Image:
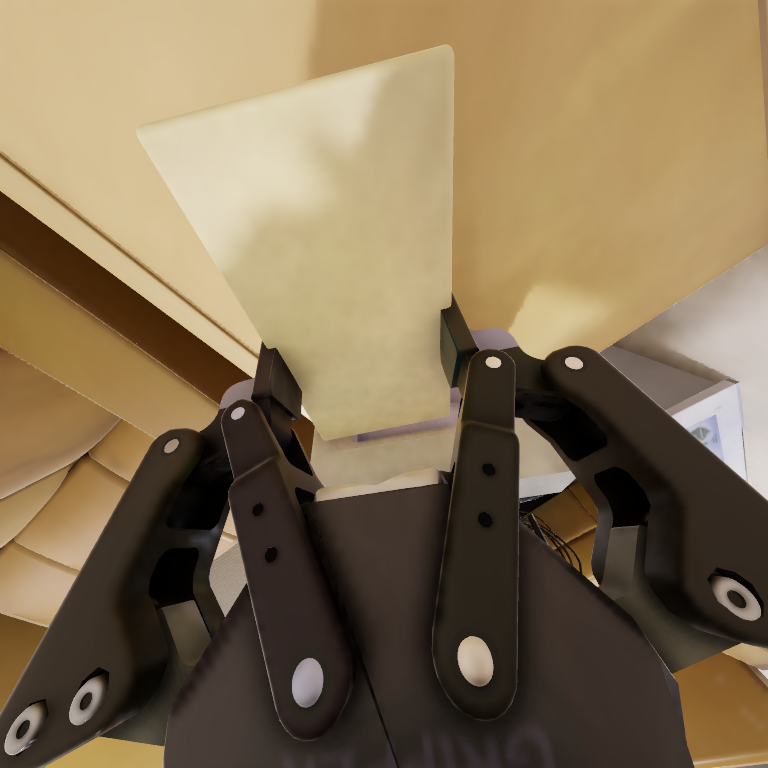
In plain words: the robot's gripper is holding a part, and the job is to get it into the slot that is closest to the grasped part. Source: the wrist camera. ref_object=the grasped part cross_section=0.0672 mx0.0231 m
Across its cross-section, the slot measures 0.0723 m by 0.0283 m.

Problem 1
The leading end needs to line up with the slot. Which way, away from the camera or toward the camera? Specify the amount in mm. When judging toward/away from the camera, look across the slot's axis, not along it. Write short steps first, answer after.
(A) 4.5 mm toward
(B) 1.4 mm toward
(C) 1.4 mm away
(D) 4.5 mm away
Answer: Leading end at [384, 413], slot at [411, 412]
Gap along the axis ≈ 8.9 mm
Pushed straight in, it lands at [386, 422]
Its miss has a component of 6.3 px toward the camera
Scale that way ≈ 1.41 px/mm
Offset = 6.3 / 1.41 = 4.5 mm
So: D
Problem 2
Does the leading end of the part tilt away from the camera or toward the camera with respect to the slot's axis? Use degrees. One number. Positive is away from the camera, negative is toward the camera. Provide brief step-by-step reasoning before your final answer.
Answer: Leading end at [384, 413]
50 mm back along its center line: [362, 335]
If it were straight, that would be at [366, 339]
The difference has a component of 4.1 px away from the camera
At about 1.42 px/mm, that's 4.1 / 1.42 = 2.9 mm
Its tail end leans asin(2.9 / 50) = 3° that way, so its leading end points toward the camera
So: -3
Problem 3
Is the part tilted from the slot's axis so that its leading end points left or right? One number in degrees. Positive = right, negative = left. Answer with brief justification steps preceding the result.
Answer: Leading end at [384, 413]
50 mm back along its center line: [362, 335]
If it were straight, that would be at [366, 339]
The difference has a component of 3.3 px left
At about 2.46 px/mm, that's 3.3 / 2.46 = 1.3 mm
Its tail end leans asin(1.3 / 50) = 1° that way, so its leading end points right
So: 1
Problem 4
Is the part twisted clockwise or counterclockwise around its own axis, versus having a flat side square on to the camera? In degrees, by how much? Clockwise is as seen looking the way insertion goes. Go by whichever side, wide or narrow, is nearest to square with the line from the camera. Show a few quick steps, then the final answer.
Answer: Across its leading end, its midline runs from [325, 425] to [444, 401]
Square to the camera, that would run from [324, 430] to [442, 397]
So it's rolled about 6° clockwise
So: Clockwise, 6°
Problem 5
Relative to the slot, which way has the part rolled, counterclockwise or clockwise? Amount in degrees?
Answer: Counterclockwise, 1°
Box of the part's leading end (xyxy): [323, 387, 450, 442]
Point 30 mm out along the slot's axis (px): [407, 376]
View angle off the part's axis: 41°
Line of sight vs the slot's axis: 37°
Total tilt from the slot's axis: 4°
